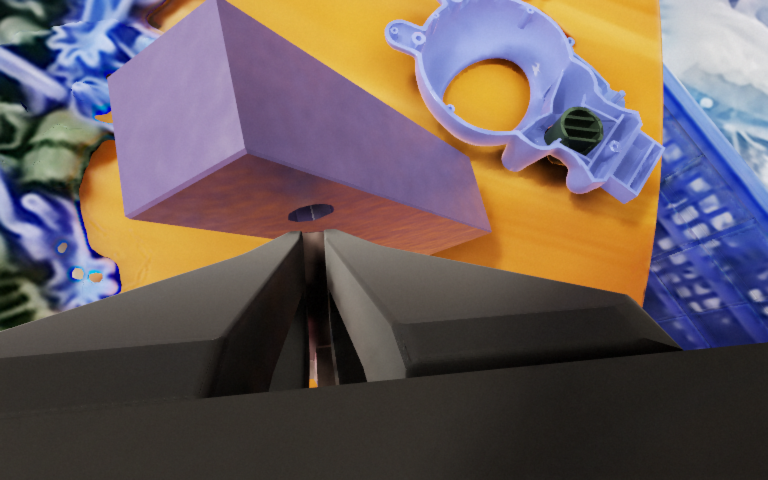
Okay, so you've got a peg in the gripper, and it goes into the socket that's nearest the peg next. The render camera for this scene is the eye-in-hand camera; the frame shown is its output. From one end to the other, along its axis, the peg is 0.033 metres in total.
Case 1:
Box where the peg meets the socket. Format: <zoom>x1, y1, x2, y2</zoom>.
<zoom>230, 150, 450, 370</zoom>
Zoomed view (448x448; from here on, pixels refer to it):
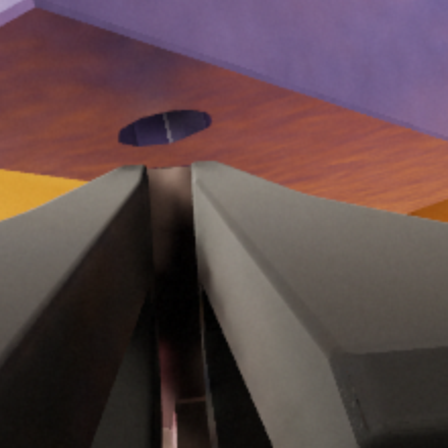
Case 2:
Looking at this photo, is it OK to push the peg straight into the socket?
Not yet. Swing the peg's back end 9 deg right and 18 deg closer to the camera, pivoting on its leading end. Then guide it straight in.
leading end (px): (169, 167)
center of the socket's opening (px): (164, 128)
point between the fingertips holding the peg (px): (172, 221)
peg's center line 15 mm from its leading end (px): (178, 311)
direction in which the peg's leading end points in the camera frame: [-0.06, -1.00, -0.04]
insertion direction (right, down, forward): [-0.24, -0.94, 0.24]
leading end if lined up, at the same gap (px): (173, 166)
